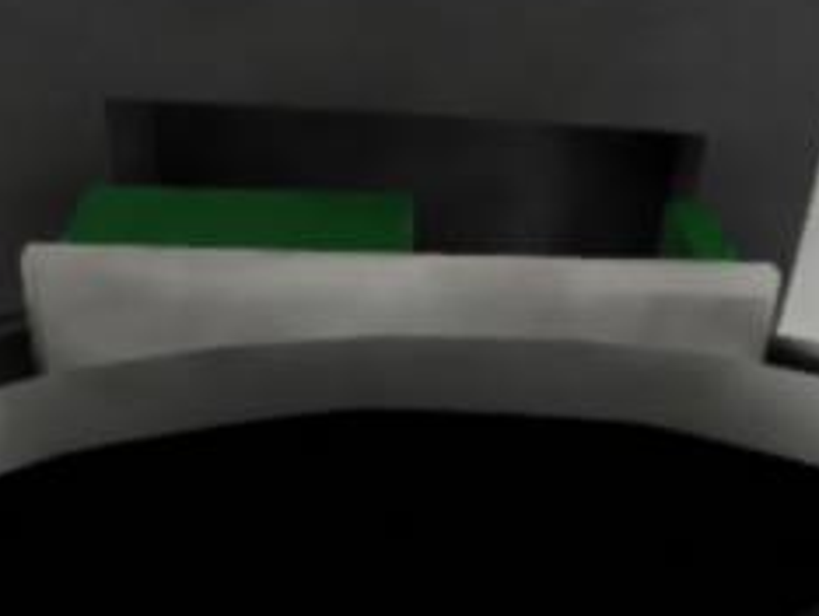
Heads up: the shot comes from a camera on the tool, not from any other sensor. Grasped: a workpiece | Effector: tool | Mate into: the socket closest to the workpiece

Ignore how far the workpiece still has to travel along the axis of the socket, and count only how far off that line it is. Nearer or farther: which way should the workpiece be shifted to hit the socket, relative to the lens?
Nearer
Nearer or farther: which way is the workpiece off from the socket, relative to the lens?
Farther
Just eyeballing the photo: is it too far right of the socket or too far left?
It's too far right.
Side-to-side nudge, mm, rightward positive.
-1.1 mm
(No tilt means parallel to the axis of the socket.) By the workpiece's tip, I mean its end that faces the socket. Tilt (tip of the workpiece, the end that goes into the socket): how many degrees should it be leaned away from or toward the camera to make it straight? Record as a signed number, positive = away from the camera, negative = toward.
-11°
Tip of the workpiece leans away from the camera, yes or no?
Yes
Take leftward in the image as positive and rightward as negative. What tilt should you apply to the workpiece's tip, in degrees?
-5°
